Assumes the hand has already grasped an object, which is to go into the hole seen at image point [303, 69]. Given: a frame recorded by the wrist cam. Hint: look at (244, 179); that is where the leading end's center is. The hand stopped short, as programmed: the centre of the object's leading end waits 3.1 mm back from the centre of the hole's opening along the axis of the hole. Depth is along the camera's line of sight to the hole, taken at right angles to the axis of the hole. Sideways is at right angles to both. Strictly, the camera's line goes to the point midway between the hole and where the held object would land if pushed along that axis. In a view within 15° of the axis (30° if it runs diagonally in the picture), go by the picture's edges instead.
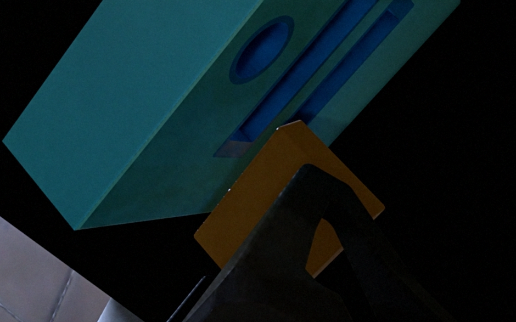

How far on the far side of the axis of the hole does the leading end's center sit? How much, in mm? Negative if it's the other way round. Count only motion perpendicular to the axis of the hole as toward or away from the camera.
23
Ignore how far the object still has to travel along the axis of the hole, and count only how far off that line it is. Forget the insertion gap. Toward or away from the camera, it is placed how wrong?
Too far away from the camera
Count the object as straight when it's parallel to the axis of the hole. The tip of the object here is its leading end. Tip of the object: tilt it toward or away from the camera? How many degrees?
Away, 3°
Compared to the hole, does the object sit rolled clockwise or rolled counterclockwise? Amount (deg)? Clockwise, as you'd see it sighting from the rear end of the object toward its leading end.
Counterclockwise, 16°
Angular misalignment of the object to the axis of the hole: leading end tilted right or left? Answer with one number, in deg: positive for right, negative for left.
1
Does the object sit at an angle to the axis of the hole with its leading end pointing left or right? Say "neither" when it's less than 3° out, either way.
neither
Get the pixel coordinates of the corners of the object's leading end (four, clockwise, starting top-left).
(278, 126), (301, 118), (216, 224), (191, 236)
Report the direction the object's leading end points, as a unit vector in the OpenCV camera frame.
[-0.65, -0.72, 0.24]
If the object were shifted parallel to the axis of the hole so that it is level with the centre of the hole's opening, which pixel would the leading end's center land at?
(237, 172)
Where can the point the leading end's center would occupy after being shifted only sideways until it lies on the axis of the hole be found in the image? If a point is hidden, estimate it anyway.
(311, 77)
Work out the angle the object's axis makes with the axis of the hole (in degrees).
3°
